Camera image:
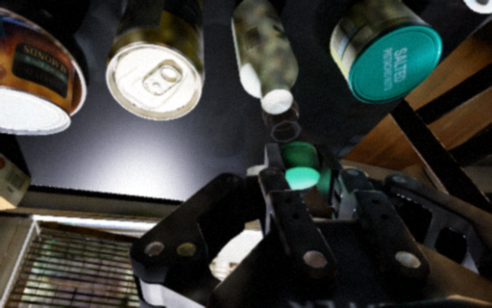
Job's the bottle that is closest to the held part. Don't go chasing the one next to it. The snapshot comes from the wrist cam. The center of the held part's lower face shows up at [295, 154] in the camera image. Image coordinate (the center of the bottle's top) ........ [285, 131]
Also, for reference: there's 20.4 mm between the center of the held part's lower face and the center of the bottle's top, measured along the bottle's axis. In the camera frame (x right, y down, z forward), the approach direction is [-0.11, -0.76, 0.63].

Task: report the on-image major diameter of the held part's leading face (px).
41

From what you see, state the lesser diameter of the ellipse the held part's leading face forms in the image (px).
25

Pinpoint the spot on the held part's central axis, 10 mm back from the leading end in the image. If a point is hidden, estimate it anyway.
[297, 168]

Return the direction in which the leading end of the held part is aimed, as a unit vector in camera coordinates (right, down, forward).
[0.00, -0.78, 0.62]

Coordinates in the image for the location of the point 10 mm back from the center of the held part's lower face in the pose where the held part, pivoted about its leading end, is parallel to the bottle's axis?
[299, 167]

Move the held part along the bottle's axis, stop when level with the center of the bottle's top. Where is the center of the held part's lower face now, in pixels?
[288, 131]

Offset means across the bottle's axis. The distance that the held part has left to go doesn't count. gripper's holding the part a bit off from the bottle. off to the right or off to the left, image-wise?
to the right

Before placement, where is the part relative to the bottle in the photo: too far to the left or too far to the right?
It's too far to the right.

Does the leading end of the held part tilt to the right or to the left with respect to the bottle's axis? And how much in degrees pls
7 deg right

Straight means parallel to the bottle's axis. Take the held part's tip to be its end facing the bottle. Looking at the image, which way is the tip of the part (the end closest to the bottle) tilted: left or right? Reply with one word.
right
